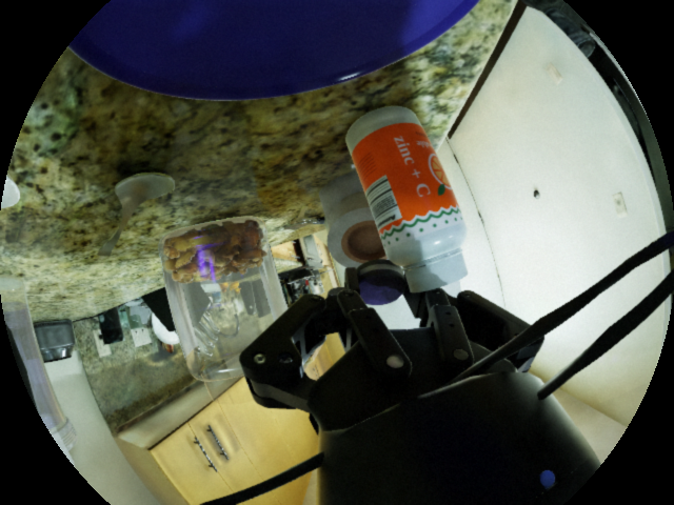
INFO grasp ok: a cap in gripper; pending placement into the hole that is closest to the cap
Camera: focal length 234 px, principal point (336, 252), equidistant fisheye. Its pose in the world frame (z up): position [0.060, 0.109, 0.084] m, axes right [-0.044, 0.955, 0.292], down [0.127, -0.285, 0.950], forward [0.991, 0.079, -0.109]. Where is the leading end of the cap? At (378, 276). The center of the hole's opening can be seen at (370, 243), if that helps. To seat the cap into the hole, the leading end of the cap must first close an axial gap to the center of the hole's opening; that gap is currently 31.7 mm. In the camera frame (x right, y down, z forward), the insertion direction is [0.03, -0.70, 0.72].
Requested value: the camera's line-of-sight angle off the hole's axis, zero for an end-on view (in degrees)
42
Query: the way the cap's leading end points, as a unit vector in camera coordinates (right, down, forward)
[0.02, -0.70, 0.71]
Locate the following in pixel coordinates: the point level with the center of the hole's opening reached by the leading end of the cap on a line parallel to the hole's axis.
(374, 248)
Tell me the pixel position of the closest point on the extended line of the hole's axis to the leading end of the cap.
(372, 272)
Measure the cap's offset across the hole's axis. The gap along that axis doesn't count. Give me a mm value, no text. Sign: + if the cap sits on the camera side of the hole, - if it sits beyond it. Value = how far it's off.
-5.9
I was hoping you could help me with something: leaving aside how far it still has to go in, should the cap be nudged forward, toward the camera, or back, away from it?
forward
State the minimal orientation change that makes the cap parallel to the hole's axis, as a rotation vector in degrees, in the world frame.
[1, -1, 0]
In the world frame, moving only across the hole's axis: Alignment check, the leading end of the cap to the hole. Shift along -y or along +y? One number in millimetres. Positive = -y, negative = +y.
3.6
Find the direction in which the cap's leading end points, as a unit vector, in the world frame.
[0.61, 0.28, -0.74]
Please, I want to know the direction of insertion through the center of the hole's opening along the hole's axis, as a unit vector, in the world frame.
[0.62, 0.29, -0.73]
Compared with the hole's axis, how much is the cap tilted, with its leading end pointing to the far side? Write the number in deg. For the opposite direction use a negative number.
-1
